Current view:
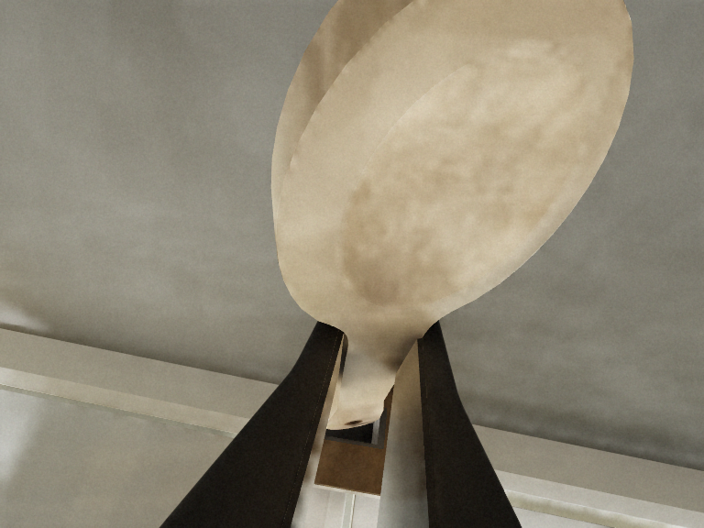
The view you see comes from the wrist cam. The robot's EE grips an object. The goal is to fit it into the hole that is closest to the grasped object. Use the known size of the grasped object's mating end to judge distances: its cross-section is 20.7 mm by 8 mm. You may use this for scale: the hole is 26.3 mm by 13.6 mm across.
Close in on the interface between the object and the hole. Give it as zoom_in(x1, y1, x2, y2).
zoom_in(290, 360, 400, 470)
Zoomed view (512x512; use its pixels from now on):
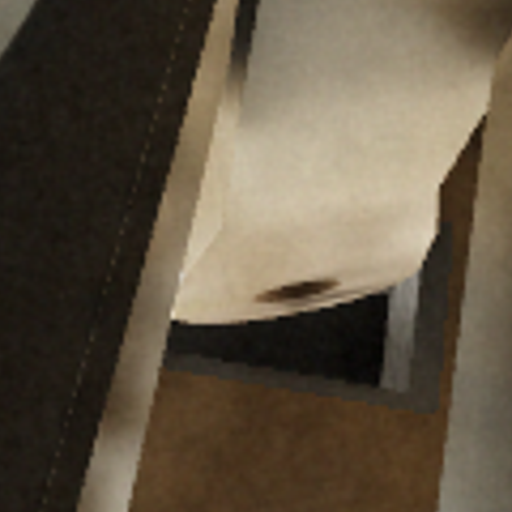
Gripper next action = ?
Roll the object 19° clockwise, as seen from its back end. Then guide it straight in.
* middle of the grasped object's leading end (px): (279, 265)
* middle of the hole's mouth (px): (275, 287)
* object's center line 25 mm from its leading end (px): (301, 198)
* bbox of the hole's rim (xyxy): [121, 188, 423, 392]
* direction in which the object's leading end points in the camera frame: [-0.07, 0.56, 0.83]
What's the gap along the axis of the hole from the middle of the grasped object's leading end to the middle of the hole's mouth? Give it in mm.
Hard to tell when looking along the axis: about 3 to 21 mm. A look from the side would help.
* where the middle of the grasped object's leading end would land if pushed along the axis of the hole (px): (274, 289)
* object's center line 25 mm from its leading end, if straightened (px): (295, 198)
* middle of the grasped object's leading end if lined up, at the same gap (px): (281, 263)
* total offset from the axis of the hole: 0 mm
